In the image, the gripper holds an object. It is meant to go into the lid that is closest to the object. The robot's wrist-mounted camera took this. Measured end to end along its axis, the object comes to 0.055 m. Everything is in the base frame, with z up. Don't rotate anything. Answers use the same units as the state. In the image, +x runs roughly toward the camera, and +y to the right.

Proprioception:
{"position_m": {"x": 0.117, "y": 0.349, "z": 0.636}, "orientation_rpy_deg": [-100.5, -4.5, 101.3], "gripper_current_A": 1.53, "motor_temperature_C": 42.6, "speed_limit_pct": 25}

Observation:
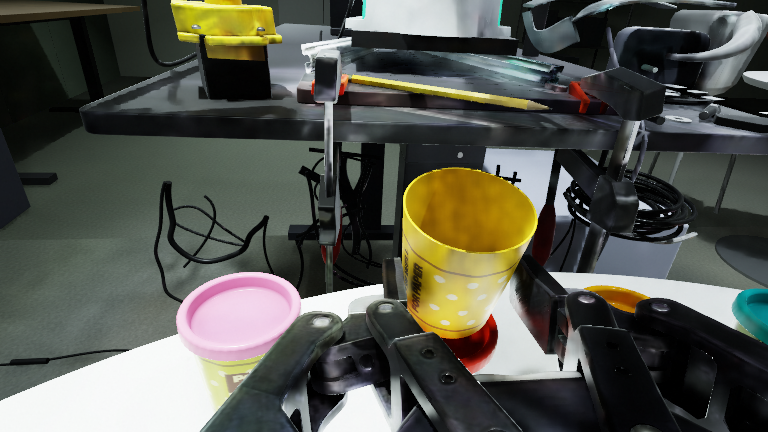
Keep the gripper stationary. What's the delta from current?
{"x": 0.000, "y": 0.000, "z": 0.000}
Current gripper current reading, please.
1.53 A
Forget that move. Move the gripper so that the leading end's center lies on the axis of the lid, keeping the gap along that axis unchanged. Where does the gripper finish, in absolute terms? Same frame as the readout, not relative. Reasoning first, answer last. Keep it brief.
Now at {"x": 0.117, "y": 0.349, "z": 0.636}
Move by {"x": 0.006, "y": -0.002, "z": 0.000}
x: 0.117 + 0.006 = 0.123
y: 0.349 - 0.002 = 0.347
z: 0.636 + 0.000 = 0.636
=> {"x": 0.123, "y": 0.347, "z": 0.636}
